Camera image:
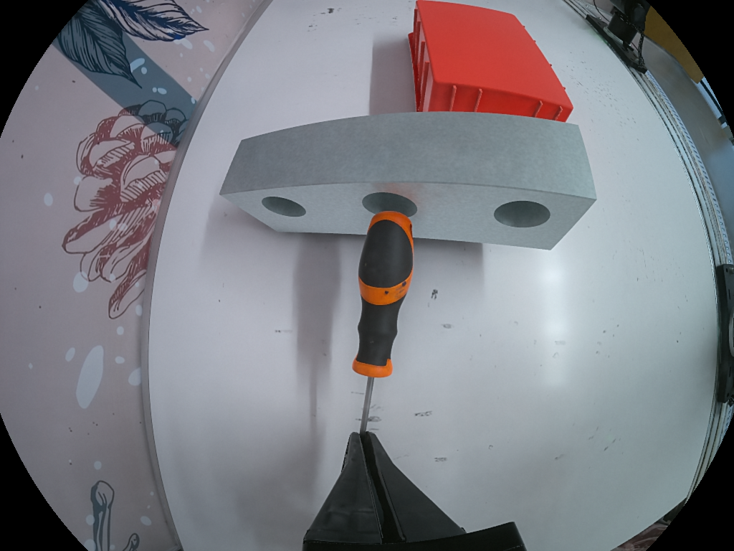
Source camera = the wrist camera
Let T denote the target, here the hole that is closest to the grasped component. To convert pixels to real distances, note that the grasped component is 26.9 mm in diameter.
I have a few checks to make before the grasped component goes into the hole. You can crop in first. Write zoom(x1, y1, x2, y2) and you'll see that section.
zoom(250, 140, 500, 390)
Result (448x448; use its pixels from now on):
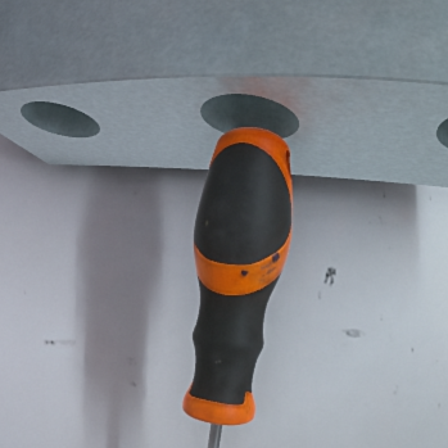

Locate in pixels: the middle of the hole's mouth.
(249,119)

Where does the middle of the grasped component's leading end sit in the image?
(255,130)

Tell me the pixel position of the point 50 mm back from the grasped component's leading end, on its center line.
(232,309)

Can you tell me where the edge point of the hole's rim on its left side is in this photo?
(199,111)

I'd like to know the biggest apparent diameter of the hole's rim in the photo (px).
100 px

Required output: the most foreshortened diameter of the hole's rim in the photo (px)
44 px

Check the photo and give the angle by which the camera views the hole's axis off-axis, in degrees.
64.1 degrees

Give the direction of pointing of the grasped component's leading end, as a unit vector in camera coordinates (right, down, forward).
[0.14, -0.99, 0.05]

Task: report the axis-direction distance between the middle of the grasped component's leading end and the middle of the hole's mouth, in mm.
1.6 mm

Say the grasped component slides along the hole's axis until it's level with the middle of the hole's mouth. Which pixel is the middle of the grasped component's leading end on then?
(256,125)

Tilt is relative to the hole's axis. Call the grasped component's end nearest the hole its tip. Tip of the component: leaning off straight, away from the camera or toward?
Toward

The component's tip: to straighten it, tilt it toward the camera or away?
Away, by 7.8°.

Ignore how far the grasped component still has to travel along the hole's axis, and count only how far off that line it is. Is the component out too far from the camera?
Yes

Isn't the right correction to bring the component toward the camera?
Yes

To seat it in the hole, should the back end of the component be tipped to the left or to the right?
left

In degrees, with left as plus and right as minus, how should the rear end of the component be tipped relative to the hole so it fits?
+1.5°

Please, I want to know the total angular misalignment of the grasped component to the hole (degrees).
8.0 degrees
